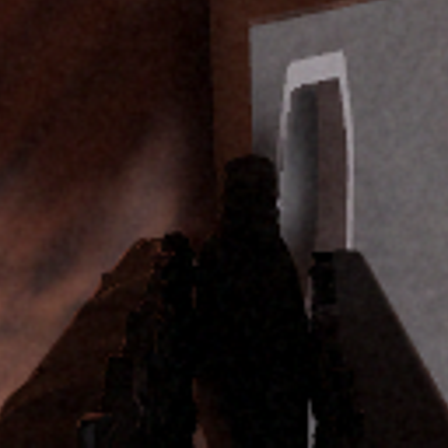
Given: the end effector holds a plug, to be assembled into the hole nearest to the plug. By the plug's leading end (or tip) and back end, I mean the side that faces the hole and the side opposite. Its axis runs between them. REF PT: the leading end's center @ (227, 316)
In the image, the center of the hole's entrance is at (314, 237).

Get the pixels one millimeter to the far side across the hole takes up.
6.0

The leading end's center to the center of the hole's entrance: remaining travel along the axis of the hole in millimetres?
4 mm

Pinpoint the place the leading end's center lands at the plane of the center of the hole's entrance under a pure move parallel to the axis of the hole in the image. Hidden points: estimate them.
(216, 286)

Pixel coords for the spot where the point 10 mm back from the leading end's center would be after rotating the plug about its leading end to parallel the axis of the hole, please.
(256, 396)

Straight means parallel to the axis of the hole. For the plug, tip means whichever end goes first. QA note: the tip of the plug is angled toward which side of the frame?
Left

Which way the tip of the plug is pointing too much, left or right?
It points too much to the left.

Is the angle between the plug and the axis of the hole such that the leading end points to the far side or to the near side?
far side

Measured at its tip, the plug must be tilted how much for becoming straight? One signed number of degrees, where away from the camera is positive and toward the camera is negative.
-10°
